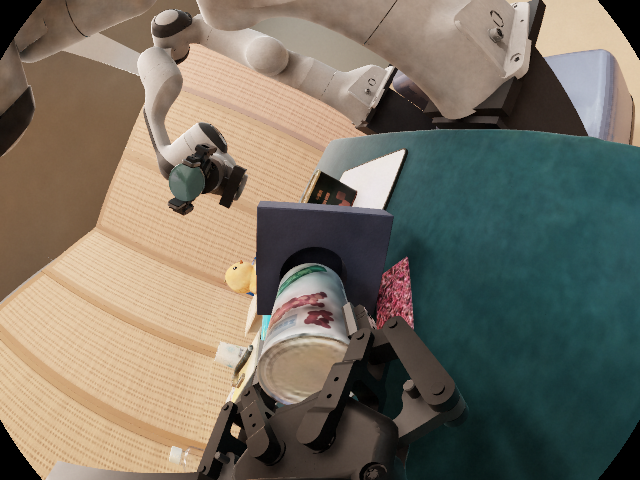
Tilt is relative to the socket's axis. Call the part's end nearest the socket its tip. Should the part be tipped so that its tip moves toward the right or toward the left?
Its tip should move toward the left.
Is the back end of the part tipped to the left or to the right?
left
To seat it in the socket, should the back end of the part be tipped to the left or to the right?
right
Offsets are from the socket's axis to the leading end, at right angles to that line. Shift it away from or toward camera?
Toward
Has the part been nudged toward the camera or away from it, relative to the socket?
Away from it
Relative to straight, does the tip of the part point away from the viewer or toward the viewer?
away
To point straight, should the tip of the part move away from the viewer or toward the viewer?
toward
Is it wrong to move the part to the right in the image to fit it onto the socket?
No
